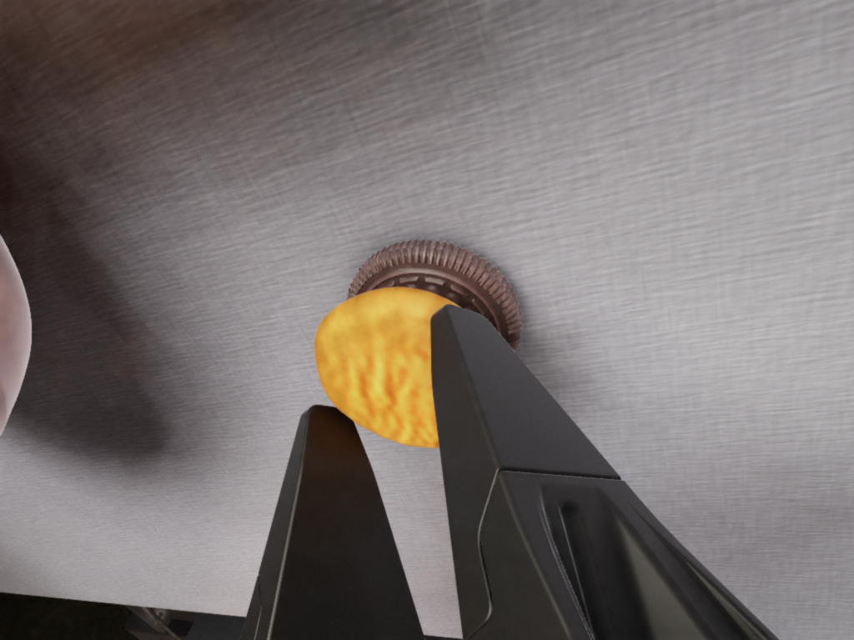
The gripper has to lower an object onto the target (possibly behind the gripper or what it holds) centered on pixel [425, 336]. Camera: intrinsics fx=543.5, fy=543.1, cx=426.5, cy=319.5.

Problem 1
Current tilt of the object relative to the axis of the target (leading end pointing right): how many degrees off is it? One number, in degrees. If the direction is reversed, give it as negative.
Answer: 1
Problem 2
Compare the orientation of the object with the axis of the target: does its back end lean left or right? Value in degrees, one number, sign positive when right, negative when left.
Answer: -1
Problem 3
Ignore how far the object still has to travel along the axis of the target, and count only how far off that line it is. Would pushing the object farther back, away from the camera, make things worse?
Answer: No
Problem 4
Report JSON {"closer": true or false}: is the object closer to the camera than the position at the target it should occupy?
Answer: {"closer": true}
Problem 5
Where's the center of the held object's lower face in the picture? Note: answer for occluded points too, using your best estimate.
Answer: (416, 366)
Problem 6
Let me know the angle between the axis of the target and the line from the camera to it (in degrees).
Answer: 44
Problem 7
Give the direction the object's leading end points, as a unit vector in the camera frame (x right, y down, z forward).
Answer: [0.26, -0.62, 0.74]
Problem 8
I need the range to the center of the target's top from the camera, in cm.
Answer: 13.2 cm
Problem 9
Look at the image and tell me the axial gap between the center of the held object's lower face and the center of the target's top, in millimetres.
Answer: 15.1
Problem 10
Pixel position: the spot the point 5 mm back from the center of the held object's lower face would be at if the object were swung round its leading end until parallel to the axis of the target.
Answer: (410, 382)
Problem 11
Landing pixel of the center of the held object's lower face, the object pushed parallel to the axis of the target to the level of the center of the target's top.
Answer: (431, 322)
